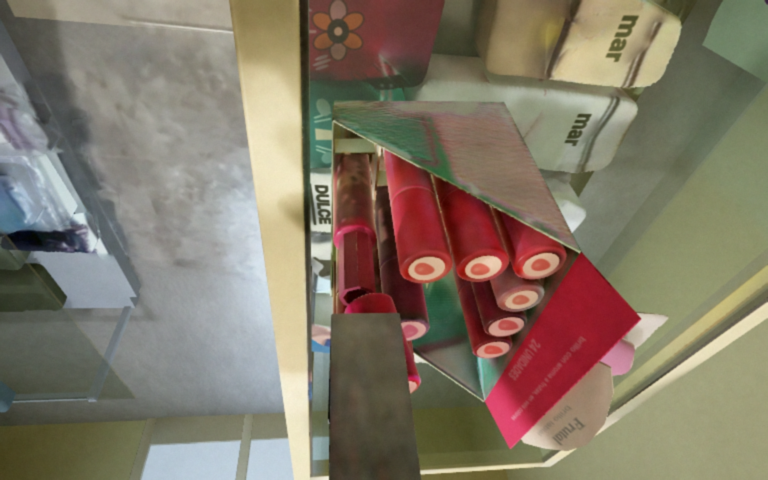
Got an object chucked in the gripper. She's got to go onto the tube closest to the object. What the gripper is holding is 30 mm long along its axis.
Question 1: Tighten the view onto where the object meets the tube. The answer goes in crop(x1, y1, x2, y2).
crop(300, 270, 400, 370)
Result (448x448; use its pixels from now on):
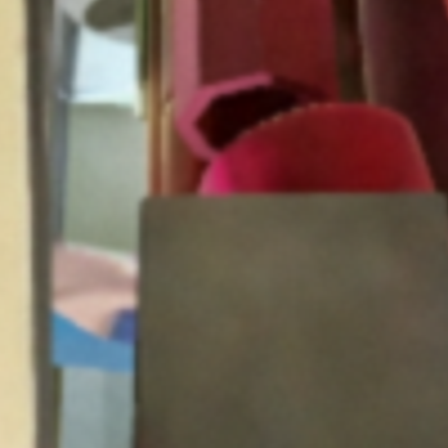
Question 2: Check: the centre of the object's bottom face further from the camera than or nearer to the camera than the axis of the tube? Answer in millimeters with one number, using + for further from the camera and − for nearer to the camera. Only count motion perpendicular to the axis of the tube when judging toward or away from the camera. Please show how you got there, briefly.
Leading end at (307, 165), tube at (258, 123)
Gap along the axis ≈ 4.6 mm
Pushed straight on, it lands at (304, 115)
Its miss has a component of 5.2 px nearer to the camera
Scale that way ≈ 7.44 px/mm
Offset = 5.2 / 7.44 = 0.7 mm
Answer: -0.7
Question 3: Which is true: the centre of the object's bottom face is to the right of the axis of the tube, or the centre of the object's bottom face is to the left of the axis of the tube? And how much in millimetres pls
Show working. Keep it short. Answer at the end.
Leading end at (307, 165), tube at (258, 123)
Gap along the axis ≈ 4.6 mm
Pushed straight on, it lands at (304, 115)
Its miss has a component of 46.5 px to the right
Scale that way ≈ 12.89 px/mm
Offset = 46.5 / 12.89 = 3.6 mm
Answer: right, 3.6 mm
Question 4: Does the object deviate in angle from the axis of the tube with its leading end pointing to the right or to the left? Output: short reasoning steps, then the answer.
Leading end at (307, 165)
10 mm back along its center line: (342, 280)
If it were straight, that would be at (315, 282)
The difference has a component of 26.9 px to the right
At about 13.82 px/mm, that's 26.9 / 13.82 = 1.9 mm
Its back end leans asin(1.9 / 10) = 11° that way, so its leading end points to the left
Answer: left
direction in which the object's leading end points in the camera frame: [-0.27, -0.73, 0.63]
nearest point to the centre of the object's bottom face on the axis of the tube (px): (260, 173)
